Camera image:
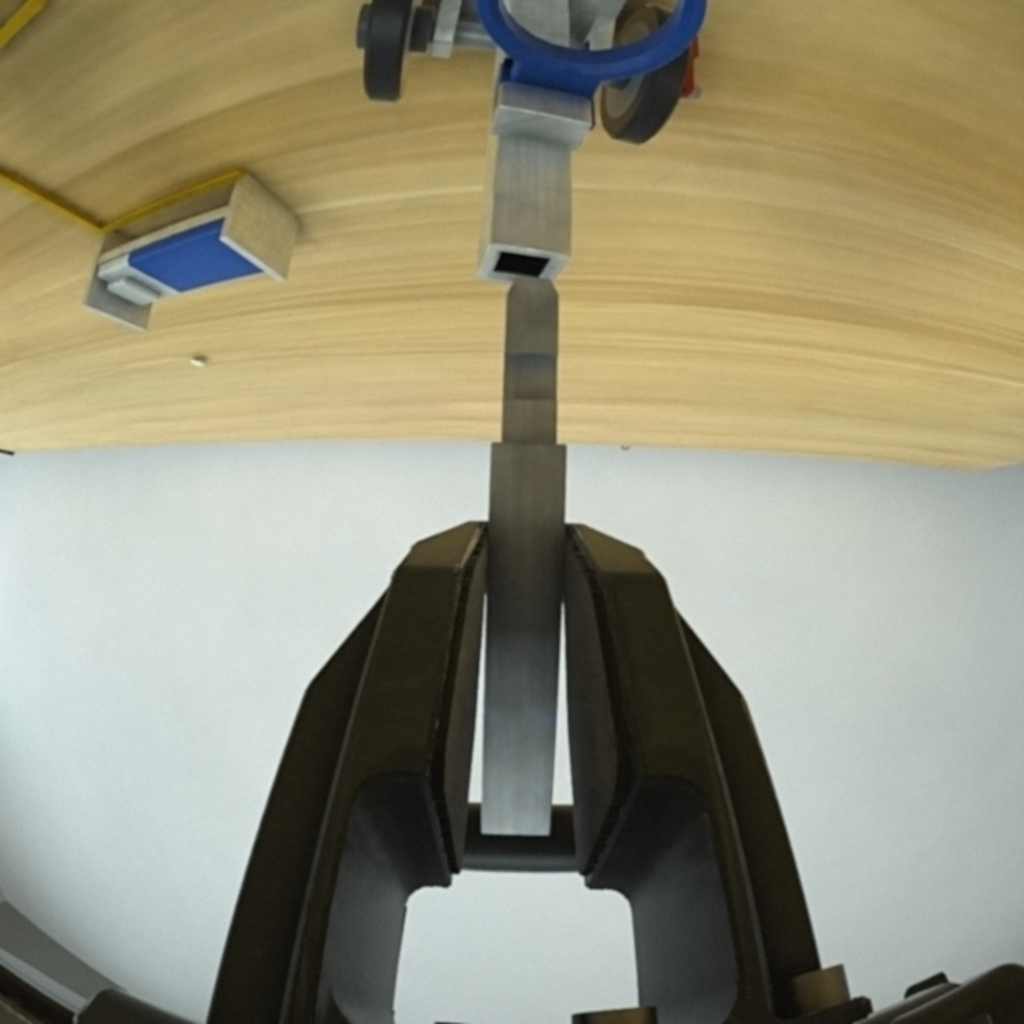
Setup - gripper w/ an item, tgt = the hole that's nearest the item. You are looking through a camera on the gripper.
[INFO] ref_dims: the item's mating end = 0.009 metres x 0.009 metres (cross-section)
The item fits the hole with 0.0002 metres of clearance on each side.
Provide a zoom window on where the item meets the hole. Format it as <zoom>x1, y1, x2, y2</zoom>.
<zoom>410, 150, 690, 430</zoom>
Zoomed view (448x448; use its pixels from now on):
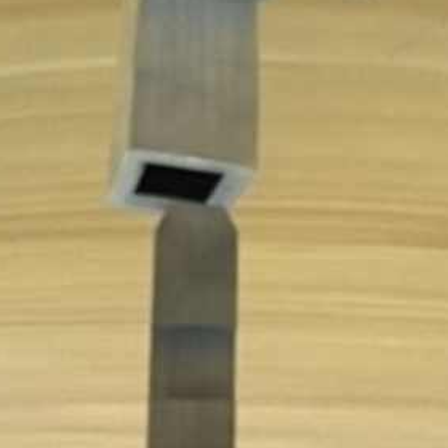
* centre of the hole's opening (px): (178, 189)
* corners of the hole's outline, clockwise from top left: (144, 163), (232, 176), (208, 213), (127, 202)
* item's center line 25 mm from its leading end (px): (190, 428)
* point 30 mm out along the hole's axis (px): (167, 433)
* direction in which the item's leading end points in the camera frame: [0.03, -1.00, 0.03]
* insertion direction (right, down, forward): [0.04, -1.00, 0.03]
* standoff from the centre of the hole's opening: 5.0 mm
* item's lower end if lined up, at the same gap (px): (176, 226)

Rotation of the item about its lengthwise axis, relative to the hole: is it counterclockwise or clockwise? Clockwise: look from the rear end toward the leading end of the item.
counterclockwise

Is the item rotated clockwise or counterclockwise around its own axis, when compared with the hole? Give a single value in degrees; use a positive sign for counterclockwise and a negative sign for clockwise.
13

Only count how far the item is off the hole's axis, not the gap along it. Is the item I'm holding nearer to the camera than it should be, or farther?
It's nearer than it should be.

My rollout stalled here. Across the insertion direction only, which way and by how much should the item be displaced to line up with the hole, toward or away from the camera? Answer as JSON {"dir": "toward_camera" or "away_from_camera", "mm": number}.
{"dir": "away_from_camera", "mm": 3.2}

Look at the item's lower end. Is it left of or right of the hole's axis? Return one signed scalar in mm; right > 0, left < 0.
2.1

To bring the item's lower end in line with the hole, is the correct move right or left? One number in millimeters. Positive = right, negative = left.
-2.1
